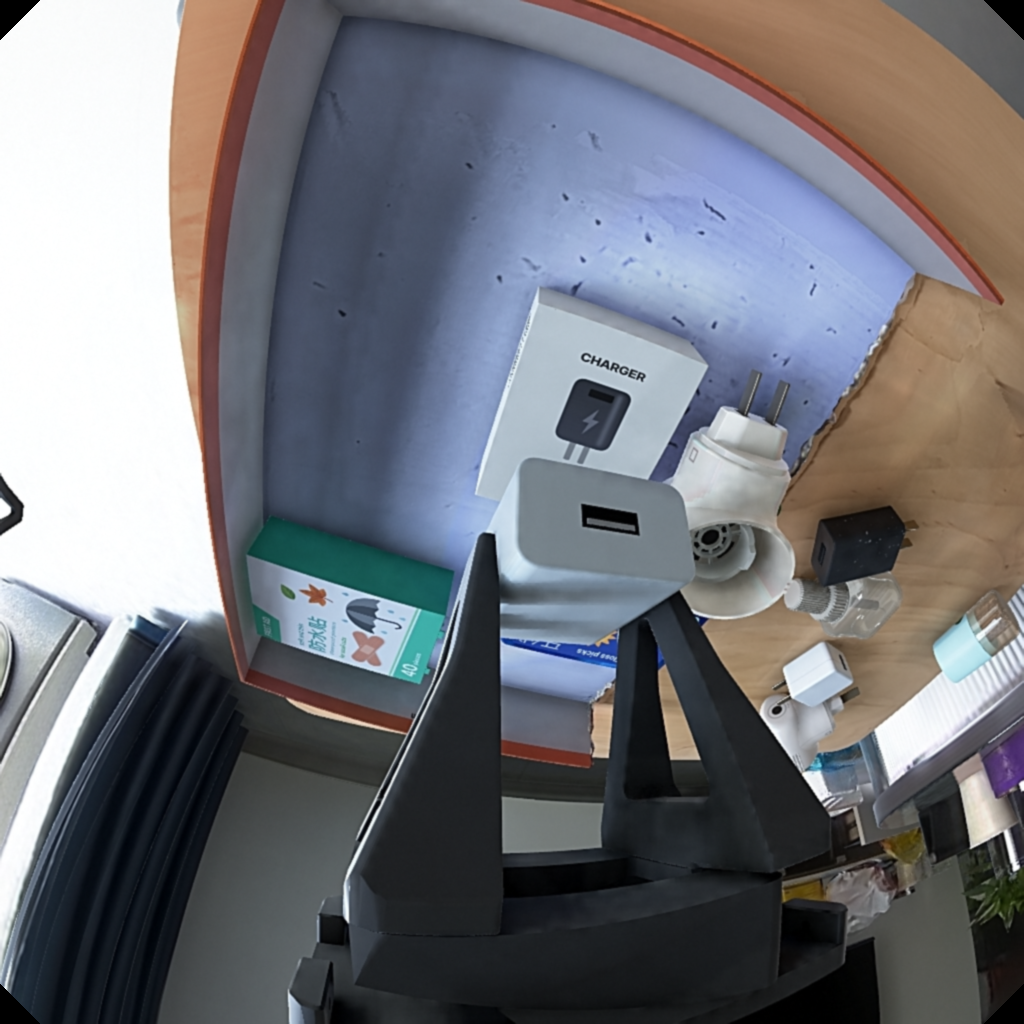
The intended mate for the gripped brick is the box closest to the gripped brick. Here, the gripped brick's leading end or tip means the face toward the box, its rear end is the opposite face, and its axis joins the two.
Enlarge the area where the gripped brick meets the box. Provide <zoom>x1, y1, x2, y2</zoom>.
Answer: <zoom>360, 160, 850, 650</zoom>
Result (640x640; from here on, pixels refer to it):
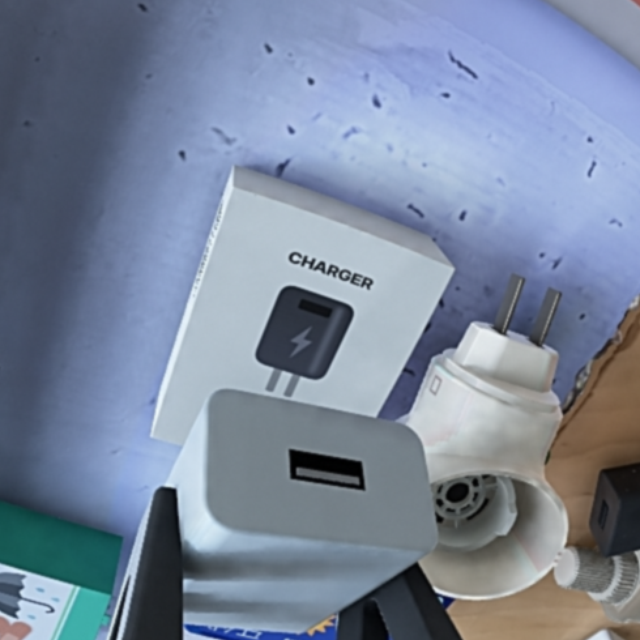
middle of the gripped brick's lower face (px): [269, 473]
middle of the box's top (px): [294, 357]
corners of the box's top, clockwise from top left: [231, 184], [457, 268], [336, 489], [148, 438]
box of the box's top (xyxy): [148, 184, 457, 489]
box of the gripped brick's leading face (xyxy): [151, 383, 415, 533]
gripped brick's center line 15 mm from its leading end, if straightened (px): [271, 528]
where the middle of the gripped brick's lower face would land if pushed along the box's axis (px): [263, 360]
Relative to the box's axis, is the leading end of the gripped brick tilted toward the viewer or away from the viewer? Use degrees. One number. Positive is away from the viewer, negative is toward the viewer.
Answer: -21
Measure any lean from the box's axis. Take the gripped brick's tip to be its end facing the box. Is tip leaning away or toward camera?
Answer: toward
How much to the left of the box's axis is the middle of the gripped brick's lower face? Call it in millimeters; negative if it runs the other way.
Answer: 8
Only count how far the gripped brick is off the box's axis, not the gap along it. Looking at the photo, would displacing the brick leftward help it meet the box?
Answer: No
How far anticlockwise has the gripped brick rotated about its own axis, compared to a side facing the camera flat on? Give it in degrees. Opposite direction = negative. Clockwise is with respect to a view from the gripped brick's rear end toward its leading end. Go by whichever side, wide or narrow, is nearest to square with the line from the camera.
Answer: -22
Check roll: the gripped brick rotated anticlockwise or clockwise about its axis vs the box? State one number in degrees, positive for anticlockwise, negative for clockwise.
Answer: 0
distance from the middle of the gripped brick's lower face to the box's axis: 8 mm
